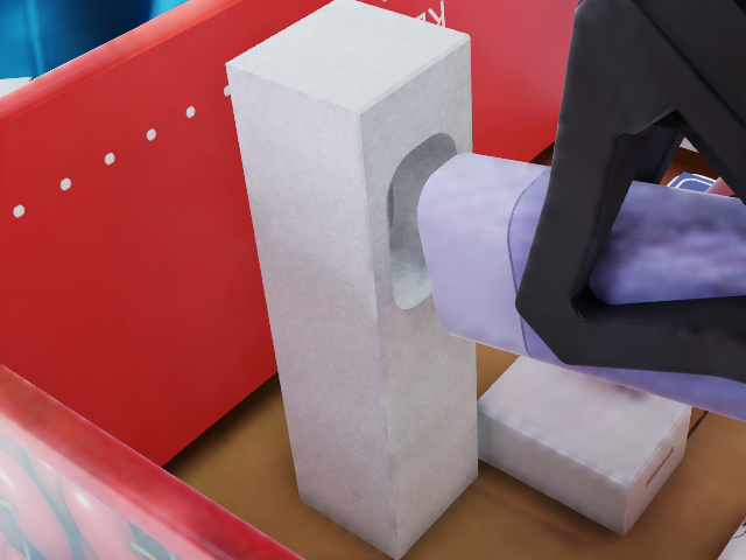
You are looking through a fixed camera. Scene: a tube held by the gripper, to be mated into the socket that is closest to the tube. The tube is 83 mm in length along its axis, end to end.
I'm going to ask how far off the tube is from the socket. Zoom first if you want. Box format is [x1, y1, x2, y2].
[326, 60, 746, 480]
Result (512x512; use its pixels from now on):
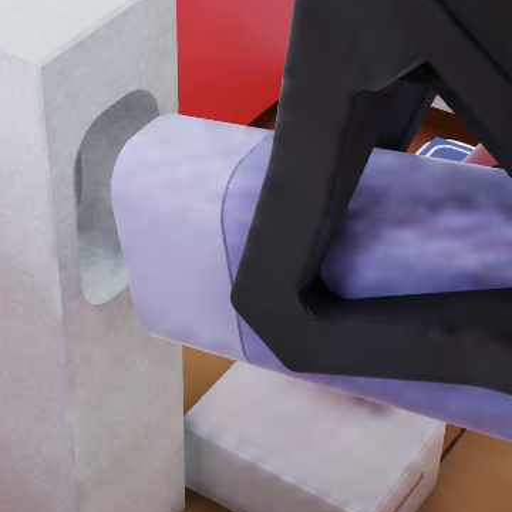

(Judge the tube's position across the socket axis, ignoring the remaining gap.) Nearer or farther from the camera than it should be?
nearer

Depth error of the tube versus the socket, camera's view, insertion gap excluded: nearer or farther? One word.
nearer

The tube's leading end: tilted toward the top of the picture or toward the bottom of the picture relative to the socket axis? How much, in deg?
Down, 8 degrees

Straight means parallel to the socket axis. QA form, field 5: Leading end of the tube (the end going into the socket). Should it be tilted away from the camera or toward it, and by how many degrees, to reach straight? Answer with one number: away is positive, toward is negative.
-6°

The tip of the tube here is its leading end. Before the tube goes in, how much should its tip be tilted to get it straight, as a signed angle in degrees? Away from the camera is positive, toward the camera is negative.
-6°

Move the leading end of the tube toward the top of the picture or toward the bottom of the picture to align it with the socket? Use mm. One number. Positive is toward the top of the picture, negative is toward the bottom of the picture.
1.5
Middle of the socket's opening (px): [120, 199]
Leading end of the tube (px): [160, 226]
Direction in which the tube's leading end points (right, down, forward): [-0.76, -0.21, 0.62]
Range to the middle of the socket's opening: 22.4 cm
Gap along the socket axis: 10.5 mm
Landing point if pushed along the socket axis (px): [108, 204]
